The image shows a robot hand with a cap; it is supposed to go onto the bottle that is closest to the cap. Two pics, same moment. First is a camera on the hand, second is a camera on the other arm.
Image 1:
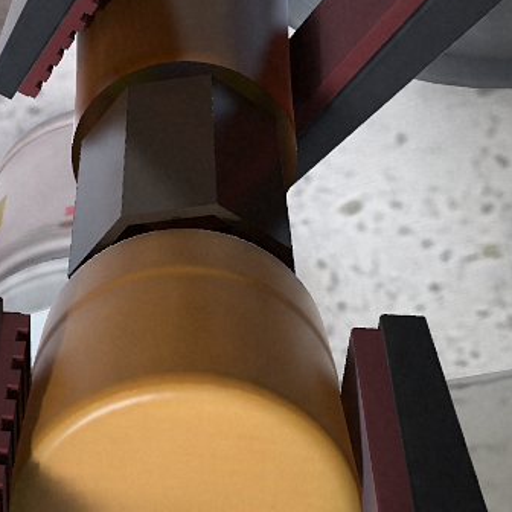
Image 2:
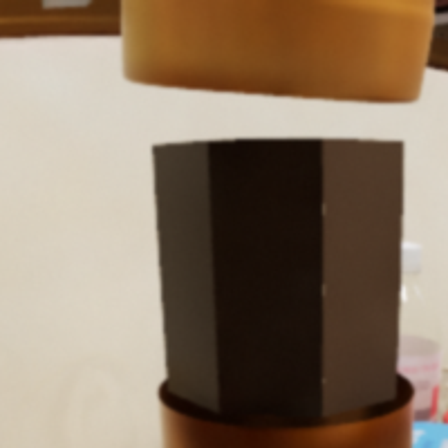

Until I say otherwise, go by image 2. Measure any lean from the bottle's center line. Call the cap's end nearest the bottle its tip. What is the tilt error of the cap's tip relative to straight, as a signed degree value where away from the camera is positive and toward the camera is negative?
+10°

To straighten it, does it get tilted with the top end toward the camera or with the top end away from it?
Top away

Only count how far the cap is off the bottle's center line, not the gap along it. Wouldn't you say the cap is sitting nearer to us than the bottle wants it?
No

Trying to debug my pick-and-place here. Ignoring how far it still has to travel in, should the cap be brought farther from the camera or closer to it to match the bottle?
Closer

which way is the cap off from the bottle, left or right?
left
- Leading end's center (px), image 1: (184, 355)
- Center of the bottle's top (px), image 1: (185, 300)
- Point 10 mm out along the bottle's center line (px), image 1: (186, 358)
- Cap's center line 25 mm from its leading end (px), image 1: (184, 489)
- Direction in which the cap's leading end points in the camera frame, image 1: [0.00, -0.40, 0.92]
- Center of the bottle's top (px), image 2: (282, 138)
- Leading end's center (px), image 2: (271, 82)
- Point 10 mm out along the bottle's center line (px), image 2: (280, 54)
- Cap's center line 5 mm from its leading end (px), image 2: (274, 41)
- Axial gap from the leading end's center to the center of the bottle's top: 6.9 mm
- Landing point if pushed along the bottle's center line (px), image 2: (272, 139)
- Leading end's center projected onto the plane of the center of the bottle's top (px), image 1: (183, 316)

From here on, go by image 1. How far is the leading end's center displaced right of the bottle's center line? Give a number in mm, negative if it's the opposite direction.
-0.2

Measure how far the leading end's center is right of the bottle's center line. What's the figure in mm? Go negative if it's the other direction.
-0.2
